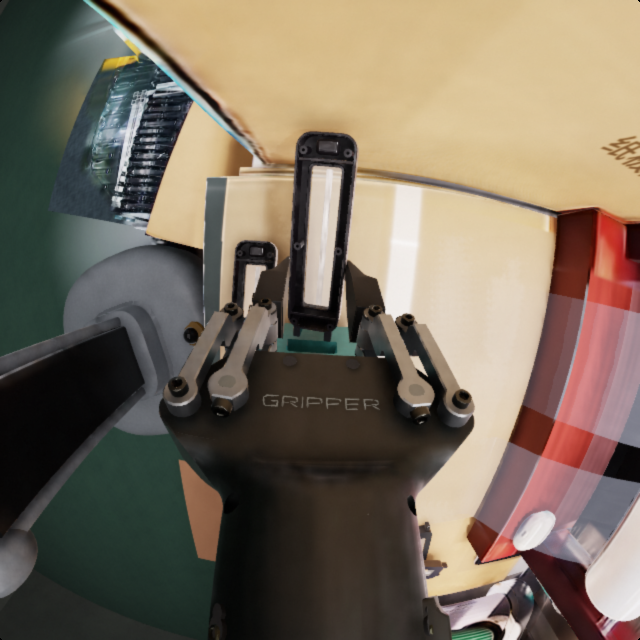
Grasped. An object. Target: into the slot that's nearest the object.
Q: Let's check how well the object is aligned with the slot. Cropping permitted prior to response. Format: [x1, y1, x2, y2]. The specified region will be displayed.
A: [190, 150, 430, 390]
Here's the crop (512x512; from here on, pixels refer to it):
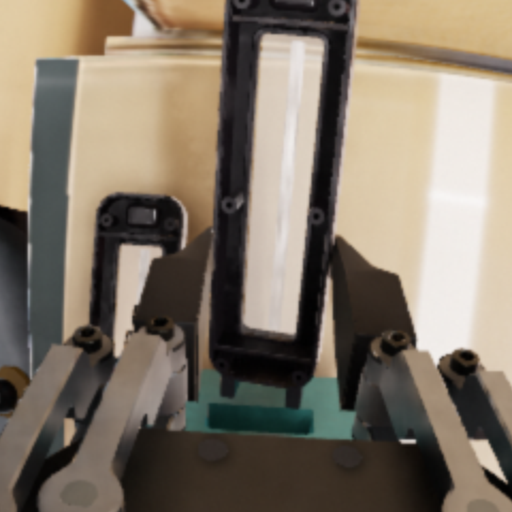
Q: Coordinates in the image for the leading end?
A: [261, 396]
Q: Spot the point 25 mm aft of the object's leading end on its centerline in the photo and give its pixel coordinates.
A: [267, 323]
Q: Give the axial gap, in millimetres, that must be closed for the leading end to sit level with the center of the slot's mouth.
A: 5 mm
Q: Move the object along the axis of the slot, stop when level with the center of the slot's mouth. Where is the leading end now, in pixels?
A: [260, 409]
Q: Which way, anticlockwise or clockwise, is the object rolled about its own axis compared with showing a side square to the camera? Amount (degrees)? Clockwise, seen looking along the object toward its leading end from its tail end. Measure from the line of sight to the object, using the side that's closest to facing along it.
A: 9° clockwise
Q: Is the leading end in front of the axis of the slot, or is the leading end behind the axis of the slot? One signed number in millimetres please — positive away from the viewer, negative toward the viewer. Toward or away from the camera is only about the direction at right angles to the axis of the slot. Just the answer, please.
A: +5
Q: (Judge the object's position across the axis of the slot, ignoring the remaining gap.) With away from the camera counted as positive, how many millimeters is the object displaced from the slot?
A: 5 mm
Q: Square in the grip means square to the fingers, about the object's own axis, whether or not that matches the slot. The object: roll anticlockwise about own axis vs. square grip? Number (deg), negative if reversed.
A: -12
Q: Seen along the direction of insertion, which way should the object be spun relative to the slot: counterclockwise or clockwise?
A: It should be spun counterclockwise.
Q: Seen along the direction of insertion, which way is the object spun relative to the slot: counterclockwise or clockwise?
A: It's spun clockwise.
